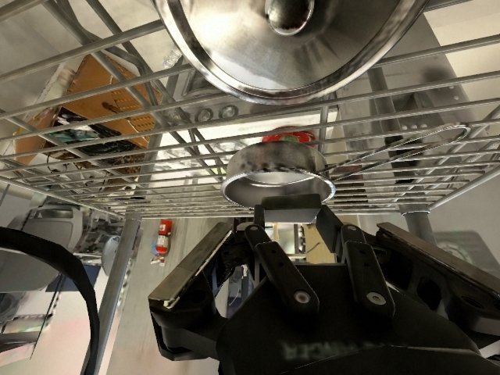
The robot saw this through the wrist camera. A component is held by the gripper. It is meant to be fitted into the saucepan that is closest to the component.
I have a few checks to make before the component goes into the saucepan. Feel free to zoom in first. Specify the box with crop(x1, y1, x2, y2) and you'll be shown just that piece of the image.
crop(190, 70, 430, 310)
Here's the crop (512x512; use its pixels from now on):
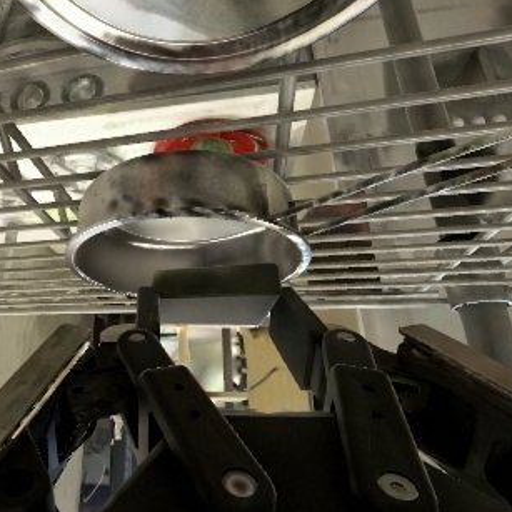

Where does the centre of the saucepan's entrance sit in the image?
(183, 268)

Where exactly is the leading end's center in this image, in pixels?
(213, 280)

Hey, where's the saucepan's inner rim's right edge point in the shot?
(298, 266)

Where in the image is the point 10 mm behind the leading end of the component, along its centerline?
(215, 303)

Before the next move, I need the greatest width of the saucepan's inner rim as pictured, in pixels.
225

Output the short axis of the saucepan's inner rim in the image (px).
80

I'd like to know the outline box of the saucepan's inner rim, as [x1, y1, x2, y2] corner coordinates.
[75, 218, 299, 298]

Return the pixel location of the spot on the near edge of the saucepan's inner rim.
(178, 217)

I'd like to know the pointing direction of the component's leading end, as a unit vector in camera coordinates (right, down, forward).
[0.01, -0.87, 0.48]

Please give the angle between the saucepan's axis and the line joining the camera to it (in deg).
69

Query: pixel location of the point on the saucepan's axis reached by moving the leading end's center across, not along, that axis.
(183, 277)

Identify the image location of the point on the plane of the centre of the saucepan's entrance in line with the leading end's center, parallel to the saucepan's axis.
(212, 271)

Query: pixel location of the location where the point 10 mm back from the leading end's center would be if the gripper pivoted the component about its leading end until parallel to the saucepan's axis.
(214, 303)

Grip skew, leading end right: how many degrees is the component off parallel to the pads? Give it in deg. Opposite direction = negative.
0

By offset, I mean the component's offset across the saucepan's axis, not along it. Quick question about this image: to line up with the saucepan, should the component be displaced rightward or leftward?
It should be displaced leftward.

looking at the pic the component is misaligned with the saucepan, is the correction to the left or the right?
to the left

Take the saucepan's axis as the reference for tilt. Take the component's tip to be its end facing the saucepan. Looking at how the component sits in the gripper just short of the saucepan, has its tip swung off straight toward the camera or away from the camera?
Its tip has swung 6° away from the camera.

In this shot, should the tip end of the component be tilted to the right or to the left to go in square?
It should be tilted to the right.
